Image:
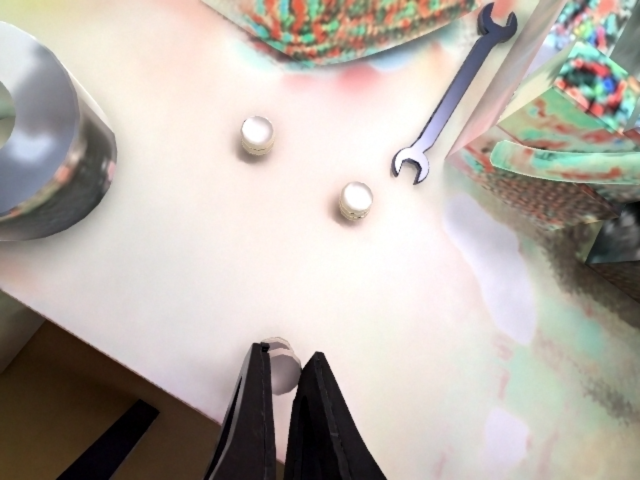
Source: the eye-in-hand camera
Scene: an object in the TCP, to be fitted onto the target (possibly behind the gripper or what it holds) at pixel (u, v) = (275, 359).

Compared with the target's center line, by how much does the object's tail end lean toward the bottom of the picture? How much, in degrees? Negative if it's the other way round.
10

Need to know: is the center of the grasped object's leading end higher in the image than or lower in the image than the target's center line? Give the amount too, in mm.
0.1 mm higher

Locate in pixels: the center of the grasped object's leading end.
(278, 369)

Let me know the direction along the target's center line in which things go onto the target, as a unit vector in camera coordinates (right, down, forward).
[-0.17, 0.12, 0.98]

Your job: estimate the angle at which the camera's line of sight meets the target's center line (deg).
11

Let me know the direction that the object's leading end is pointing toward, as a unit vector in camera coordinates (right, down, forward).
[-0.29, -0.05, 0.96]

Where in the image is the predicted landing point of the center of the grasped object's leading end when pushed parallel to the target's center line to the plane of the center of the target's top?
(275, 359)
